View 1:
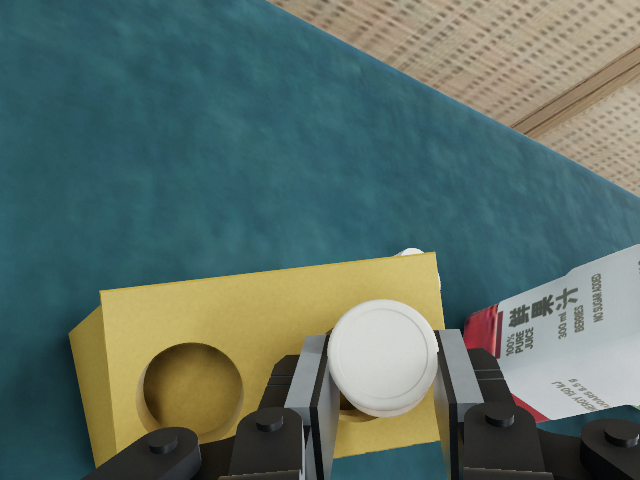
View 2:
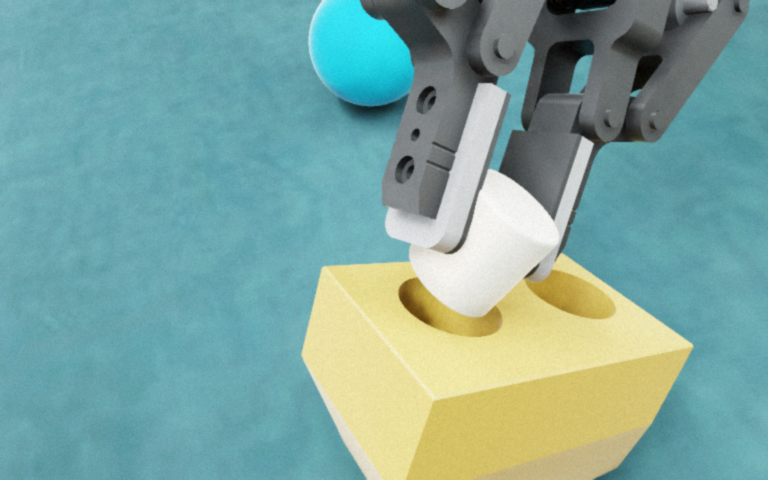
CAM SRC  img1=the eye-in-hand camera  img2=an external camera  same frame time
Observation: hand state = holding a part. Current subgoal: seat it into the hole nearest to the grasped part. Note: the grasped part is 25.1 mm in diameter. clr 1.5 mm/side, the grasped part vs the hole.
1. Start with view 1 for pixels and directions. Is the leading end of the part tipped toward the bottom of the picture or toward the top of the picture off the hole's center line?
Down
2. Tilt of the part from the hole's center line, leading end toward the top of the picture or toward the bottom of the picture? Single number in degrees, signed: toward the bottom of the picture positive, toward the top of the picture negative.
15.9
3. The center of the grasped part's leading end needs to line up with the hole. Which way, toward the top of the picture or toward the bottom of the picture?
Down
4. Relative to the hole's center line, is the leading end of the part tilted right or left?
Right
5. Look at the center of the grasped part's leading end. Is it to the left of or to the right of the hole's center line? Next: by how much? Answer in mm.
Right, 4.7 mm
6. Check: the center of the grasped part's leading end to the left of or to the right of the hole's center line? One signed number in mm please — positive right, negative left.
4.7
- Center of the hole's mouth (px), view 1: (358,371)
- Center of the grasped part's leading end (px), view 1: (383,368)
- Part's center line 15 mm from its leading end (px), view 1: (383,359)
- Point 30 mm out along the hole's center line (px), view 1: (387,390)
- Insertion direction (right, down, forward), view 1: [-0.16, 0.06, 0.99]
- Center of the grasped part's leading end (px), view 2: (449,277)
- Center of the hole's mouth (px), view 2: (450,304)
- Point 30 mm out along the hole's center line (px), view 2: (486,200)
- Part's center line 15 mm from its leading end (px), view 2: (488,236)
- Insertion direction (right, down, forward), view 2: [-0.24, 0.88, 0.41]
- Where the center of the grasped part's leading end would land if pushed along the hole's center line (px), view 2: (438,309)
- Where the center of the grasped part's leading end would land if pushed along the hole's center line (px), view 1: (374,363)
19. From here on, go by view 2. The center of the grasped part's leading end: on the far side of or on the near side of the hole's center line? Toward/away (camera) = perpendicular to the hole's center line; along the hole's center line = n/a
Near side
